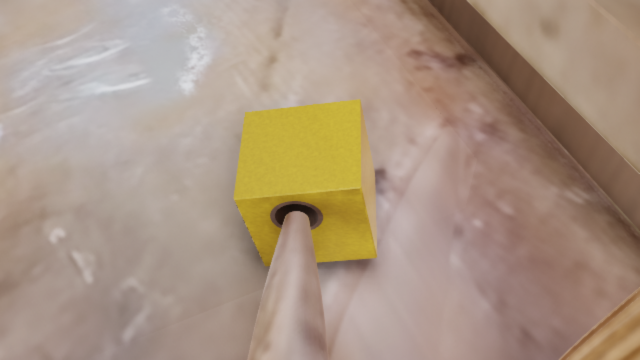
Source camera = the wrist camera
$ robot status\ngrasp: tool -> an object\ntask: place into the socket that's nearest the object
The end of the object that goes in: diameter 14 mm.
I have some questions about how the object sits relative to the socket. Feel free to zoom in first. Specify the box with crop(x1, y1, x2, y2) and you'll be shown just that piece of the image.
crop(170, 90, 440, 360)
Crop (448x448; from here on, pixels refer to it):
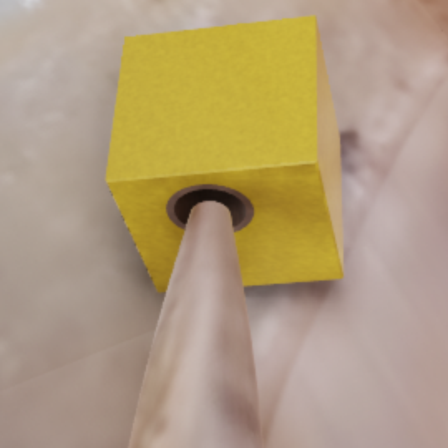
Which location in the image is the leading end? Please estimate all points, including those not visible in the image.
(210, 208)
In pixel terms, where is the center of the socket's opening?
(210, 210)
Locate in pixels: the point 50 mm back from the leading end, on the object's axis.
(198, 407)
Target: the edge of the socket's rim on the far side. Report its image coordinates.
(208, 231)
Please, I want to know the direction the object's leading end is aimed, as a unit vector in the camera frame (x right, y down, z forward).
[0.02, -0.68, 0.74]
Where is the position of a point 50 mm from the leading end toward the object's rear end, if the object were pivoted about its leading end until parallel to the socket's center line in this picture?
(197, 428)
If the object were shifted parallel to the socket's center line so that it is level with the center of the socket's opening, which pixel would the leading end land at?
(212, 184)
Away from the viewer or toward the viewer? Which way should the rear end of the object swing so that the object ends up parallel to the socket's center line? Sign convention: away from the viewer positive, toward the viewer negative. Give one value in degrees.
9
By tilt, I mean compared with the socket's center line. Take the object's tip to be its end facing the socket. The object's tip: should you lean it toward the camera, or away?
toward
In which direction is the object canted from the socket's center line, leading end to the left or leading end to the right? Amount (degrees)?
0°
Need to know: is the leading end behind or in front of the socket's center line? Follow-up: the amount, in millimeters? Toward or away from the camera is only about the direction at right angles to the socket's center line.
In front, 10 mm
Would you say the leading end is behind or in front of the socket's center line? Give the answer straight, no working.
In front
